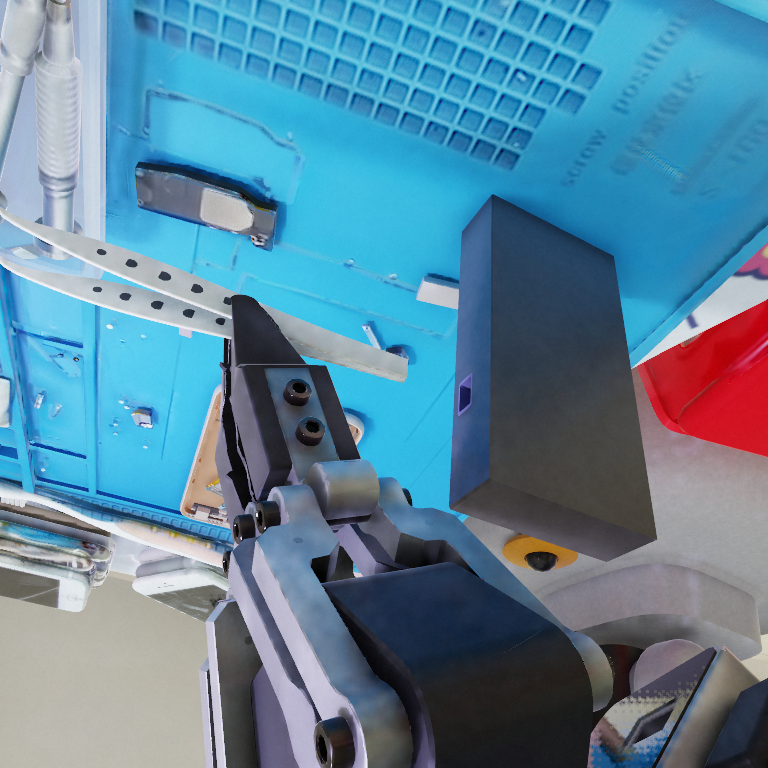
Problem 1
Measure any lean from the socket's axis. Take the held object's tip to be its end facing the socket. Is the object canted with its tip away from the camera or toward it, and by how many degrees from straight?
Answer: Tip toward the camera, 7°

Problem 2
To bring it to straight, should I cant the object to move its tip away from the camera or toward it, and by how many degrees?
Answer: Tip away from the camera, 7°

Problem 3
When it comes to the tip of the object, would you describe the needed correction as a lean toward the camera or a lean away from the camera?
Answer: Away

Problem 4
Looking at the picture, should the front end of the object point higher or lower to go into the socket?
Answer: lower

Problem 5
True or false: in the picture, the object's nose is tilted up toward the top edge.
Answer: True

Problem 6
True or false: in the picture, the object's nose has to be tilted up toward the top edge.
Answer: False
